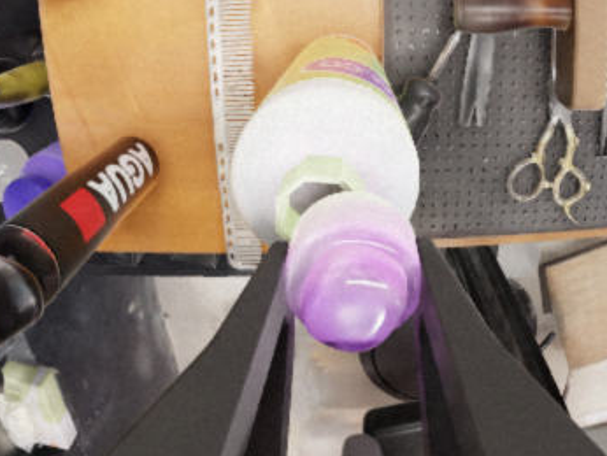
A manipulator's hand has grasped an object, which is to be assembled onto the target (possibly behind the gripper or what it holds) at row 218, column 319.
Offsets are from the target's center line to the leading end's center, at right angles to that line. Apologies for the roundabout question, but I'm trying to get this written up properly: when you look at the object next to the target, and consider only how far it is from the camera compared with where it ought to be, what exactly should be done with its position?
Move it closer to the camera
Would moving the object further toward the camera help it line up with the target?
Yes
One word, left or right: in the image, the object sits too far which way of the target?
right
